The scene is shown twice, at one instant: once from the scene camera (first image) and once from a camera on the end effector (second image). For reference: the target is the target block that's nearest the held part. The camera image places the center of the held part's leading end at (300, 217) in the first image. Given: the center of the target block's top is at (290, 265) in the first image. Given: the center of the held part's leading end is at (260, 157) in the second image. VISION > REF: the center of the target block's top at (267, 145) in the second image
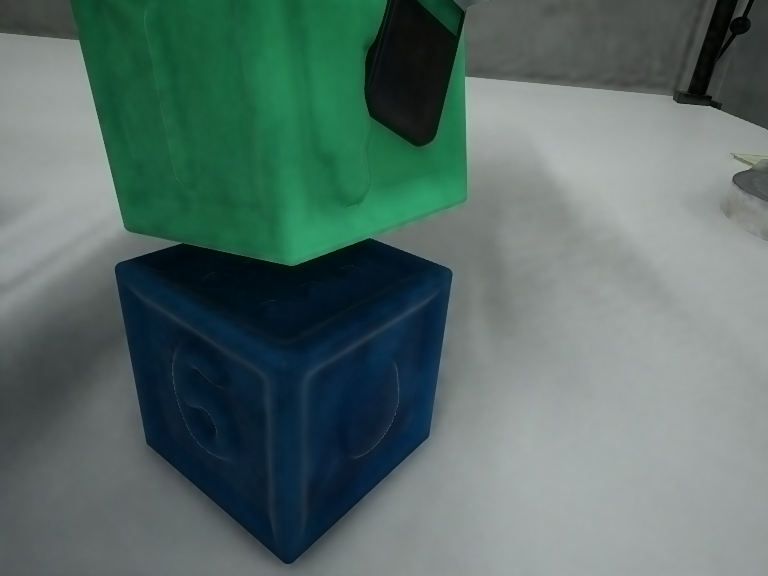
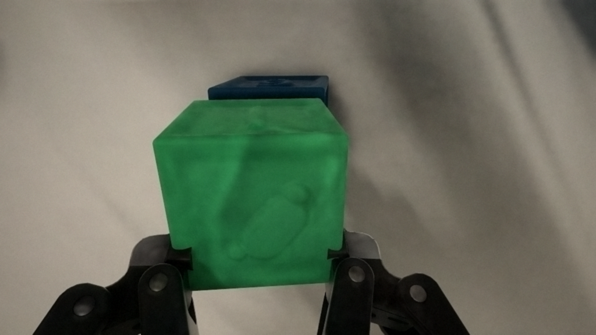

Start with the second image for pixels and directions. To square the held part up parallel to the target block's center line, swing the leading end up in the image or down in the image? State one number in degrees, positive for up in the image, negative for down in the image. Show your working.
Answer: Leading end at (260, 157)
50 mm back along its center line: (257, 215)
If it were straight, that would be at (225, 212)
The difference has a component of 3.1 px down in the image
At about 2.78 px/mm, that's 3.1 / 2.78 = 1.1 mm
Its rear end leans asin(1.1 / 50) = 1° that way, so its leading end points up in the image
Answer: -1
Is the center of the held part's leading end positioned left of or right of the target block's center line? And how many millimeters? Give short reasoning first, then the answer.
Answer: Leading end at (260, 157), target block at (267, 145)
Gap along the axis ≈ 11.0 mm
Pushed straight on, it lands at (266, 149)
Its miss has a component of 1.2 px left
Scale that way ≈ 2.02 px/mm
Offset = 1.2 / 2.02 = 0.6 mm
Answer: left, 0.6 mm
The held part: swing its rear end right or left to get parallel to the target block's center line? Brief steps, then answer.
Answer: Leading end at (260, 157)
50 mm back along its center line: (257, 215)
If it were straight, that would be at (225, 212)
The difference has a component of 30.9 px right
At about 3.1 px/mm, that's 30.9 / 3.1 = 10.0 mm
Its rear end leans asin(10.0 / 50) = 12° that way, so its leading end points left
Answer: left
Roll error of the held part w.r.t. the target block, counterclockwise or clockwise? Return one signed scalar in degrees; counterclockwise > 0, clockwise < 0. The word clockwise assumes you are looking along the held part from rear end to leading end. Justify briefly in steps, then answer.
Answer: Across its leading end, its midline runs from (200, 159) to (320, 155)
Matched to the target block, that would run from (200, 160) to (320, 154)
So it's rolled about 1° clockwise
Answer: -1
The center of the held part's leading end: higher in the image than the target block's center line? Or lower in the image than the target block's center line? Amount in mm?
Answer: lower, 2.3 mm
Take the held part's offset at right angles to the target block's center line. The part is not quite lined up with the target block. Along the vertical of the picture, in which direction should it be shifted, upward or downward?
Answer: Upward
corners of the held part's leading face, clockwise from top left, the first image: (122, 233), (304, 189), (470, 203), (292, 270)
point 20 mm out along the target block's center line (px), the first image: (290, 179)
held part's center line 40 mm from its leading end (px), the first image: (276, 17)
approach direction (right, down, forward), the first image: [-0.08, 0.88, 0.47]
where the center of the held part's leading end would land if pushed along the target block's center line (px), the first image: (300, 262)
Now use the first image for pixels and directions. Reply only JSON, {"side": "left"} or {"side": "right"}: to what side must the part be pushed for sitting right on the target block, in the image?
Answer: {"side": "left"}
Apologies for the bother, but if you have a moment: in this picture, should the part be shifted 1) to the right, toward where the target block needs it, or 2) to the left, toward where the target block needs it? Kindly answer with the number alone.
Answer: 2
